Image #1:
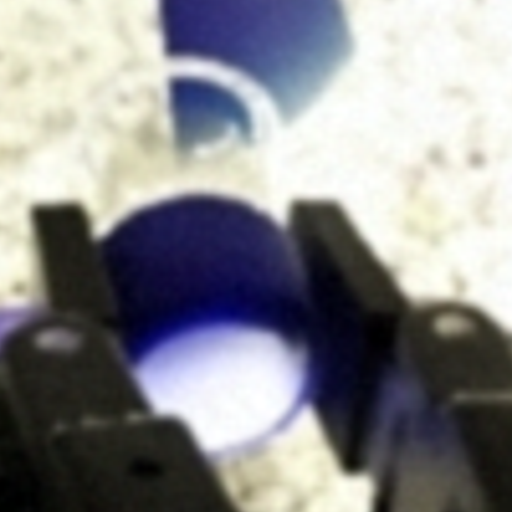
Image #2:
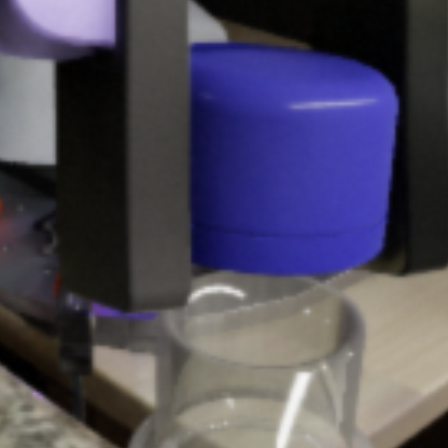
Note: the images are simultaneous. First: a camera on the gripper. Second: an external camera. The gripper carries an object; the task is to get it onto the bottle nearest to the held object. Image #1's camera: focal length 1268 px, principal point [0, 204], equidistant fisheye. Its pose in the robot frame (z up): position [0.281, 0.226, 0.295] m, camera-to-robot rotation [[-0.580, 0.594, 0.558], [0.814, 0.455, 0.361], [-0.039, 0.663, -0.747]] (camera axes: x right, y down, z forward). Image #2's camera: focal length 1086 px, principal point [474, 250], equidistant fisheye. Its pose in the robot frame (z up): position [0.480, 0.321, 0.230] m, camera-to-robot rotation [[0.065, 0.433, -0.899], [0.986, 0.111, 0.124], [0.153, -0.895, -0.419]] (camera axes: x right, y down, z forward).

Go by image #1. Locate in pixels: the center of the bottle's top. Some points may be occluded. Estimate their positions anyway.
[186, 240]
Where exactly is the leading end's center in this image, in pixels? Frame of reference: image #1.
[189, 284]
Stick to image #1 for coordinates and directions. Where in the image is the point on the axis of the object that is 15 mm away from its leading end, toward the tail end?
[207, 362]
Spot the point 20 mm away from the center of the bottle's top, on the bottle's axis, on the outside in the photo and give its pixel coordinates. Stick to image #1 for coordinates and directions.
[196, 347]
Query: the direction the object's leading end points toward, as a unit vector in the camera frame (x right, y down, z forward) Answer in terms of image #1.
[-0.04, -0.59, 0.80]
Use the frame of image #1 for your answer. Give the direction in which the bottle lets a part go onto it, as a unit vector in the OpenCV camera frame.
[0.04, -0.66, 0.75]
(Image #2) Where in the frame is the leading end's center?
[254, 229]
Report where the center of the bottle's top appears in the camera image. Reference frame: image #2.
[261, 317]
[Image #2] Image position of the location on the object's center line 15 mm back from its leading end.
[268, 103]
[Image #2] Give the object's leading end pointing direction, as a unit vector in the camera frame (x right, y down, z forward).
[-0.16, 0.94, 0.31]
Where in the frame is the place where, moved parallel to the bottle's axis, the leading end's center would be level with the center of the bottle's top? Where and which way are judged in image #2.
[249, 310]
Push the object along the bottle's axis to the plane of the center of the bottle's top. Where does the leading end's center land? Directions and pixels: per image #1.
[183, 229]
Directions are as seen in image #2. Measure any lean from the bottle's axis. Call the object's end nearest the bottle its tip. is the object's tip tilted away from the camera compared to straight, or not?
no
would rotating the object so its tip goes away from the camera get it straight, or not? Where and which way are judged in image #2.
yes
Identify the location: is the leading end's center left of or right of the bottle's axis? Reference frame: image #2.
left
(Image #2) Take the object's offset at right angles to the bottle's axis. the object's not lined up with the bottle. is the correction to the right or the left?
to the right
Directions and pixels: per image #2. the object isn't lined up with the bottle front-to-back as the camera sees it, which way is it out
back, away from the camera
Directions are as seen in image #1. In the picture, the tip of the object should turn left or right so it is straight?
right
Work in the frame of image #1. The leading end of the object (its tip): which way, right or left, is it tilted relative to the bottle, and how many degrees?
Left, 5°
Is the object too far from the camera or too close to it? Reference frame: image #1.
Too close to the camera, by 2.2 mm.
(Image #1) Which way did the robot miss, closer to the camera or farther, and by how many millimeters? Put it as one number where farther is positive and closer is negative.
-2.2 mm
